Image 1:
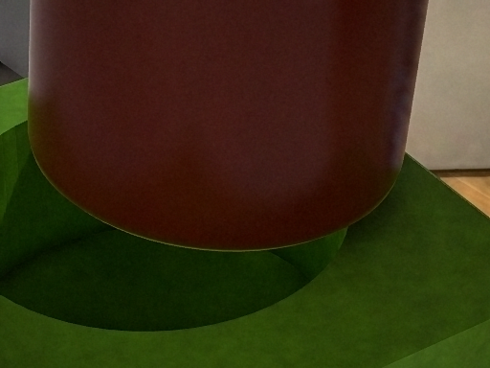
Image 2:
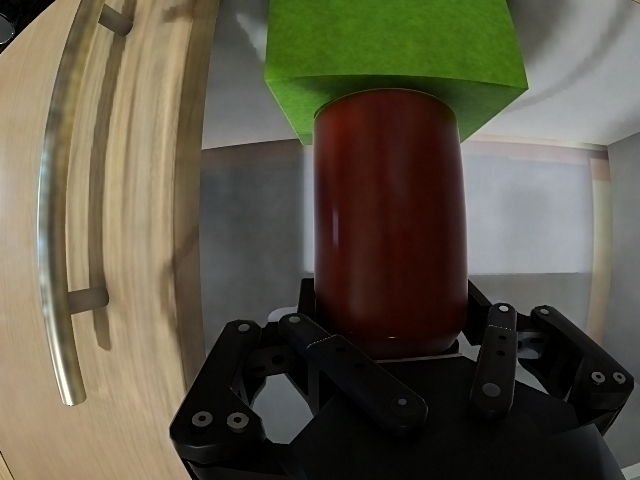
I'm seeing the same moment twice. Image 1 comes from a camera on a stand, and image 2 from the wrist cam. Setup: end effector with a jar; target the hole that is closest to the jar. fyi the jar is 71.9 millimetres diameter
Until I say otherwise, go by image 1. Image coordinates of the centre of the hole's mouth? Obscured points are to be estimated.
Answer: (149, 202)
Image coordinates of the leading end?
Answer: (214, 151)
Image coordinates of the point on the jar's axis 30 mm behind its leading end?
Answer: (227, 14)
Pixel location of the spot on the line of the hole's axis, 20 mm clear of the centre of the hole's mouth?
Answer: (148, 114)
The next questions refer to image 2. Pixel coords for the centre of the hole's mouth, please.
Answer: (382, 119)
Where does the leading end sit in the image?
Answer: (384, 119)
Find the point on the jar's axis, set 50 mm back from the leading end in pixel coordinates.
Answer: (389, 217)
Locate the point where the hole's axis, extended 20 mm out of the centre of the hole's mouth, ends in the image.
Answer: (384, 153)
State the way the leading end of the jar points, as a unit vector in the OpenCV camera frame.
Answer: [-0.01, -1.00, 0.05]
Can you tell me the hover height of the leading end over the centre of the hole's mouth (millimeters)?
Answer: 5.6 mm
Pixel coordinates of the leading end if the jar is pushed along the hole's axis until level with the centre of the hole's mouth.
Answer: (384, 109)
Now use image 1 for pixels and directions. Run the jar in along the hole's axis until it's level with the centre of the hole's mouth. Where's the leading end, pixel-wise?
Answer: (214, 175)
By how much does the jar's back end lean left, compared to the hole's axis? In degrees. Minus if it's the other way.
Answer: -4.1
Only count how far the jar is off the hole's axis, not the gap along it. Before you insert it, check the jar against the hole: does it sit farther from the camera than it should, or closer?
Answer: Farther
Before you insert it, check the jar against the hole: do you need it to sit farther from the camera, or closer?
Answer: Closer
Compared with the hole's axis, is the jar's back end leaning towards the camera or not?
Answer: no
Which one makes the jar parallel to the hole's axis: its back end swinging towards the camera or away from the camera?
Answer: towards
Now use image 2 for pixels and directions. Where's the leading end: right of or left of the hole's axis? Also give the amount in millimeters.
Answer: right, 0.9 mm
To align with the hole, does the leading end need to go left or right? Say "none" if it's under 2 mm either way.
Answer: none
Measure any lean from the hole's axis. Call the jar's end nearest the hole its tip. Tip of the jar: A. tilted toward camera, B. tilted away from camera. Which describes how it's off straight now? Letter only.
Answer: B
